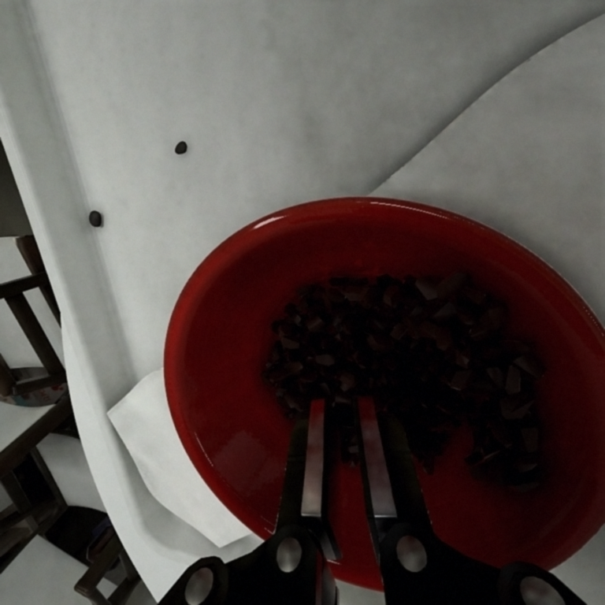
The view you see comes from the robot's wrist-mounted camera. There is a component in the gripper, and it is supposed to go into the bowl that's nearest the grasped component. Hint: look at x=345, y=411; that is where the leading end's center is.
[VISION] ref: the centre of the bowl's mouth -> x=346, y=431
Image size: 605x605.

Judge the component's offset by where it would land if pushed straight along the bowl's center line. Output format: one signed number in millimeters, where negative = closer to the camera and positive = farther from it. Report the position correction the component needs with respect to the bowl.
10.2
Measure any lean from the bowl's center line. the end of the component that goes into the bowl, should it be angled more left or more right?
right
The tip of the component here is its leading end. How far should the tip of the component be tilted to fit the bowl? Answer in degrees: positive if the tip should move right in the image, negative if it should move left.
+10.0°
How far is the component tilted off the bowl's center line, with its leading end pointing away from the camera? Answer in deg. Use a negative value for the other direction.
-0.4
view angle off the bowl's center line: 41.3°
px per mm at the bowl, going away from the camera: 2.2
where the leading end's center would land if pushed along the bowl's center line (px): x=346, y=407
